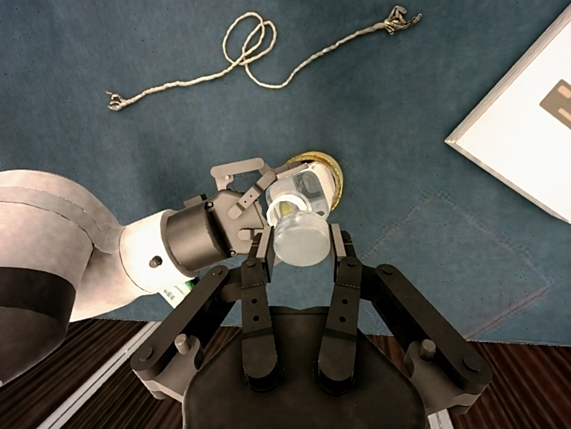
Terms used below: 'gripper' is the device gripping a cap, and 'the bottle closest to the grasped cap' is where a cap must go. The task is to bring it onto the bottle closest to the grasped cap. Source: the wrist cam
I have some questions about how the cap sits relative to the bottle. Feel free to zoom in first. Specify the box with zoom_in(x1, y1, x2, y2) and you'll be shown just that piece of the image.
zoom_in(250, 150, 380, 280)
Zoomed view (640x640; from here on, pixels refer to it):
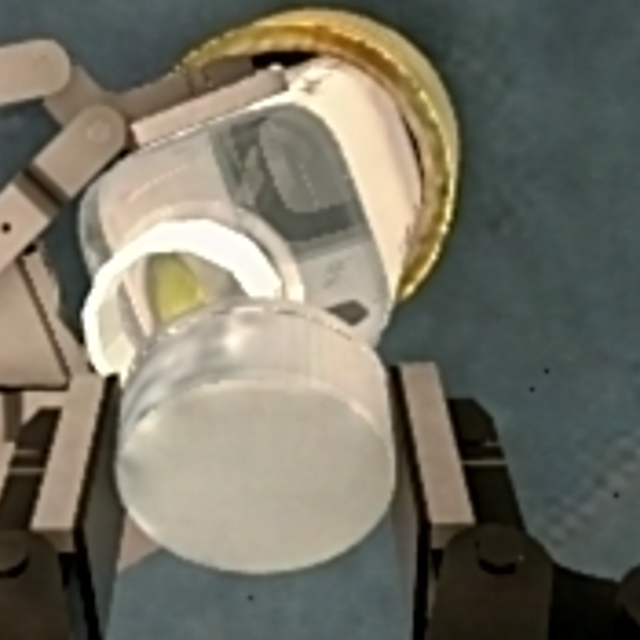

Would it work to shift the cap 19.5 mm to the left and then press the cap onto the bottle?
Not yet. Tilt the cap's tail end 10° to the left and 19° toward the top of the picture, pivoting on its leading end. Then make that move, and slide it straight on.
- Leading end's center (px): (254, 400)
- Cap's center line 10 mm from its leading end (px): (254, 445)
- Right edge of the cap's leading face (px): (388, 397)
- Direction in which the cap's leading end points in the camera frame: [0.06, -0.61, 0.79]
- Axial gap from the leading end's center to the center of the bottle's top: 26.2 mm
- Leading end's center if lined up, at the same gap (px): (133, 386)
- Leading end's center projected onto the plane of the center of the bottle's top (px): (283, 344)
